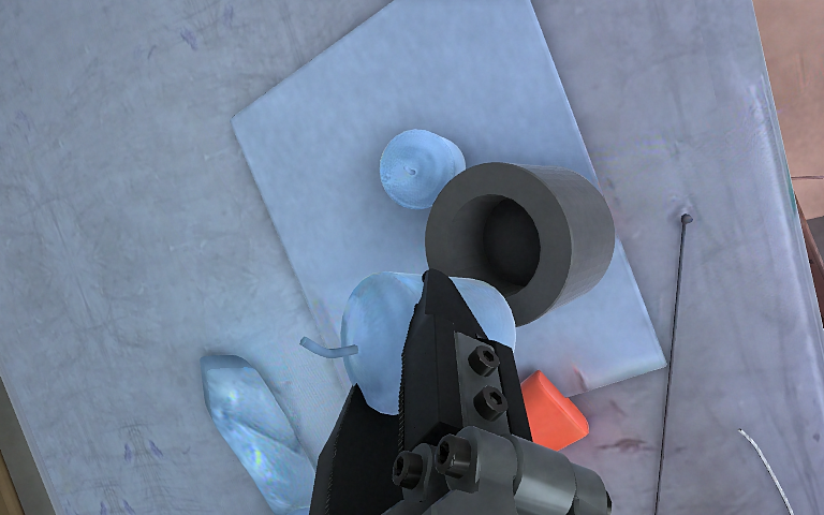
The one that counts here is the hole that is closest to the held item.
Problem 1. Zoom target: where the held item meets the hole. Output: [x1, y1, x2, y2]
[150, 35, 630, 515]
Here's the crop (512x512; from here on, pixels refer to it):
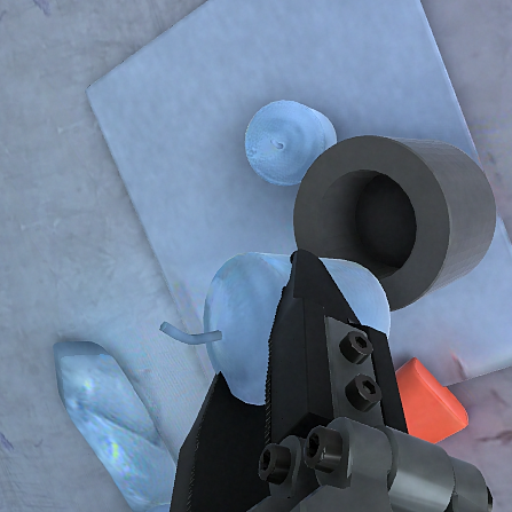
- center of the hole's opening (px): (363, 225)
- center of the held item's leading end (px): (347, 314)
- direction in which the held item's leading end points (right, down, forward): [0.72, 0.02, 0.70]
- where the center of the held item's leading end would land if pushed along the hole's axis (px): (382, 298)
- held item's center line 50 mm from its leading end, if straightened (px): (235, 364)
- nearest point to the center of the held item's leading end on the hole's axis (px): (325, 233)
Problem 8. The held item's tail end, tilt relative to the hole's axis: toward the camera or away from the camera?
away
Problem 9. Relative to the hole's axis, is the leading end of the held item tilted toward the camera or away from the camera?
toward
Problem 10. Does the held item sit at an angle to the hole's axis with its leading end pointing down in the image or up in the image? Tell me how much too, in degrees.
down, 10°
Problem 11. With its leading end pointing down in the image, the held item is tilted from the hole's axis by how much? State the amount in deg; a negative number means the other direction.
+10
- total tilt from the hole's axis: 11°
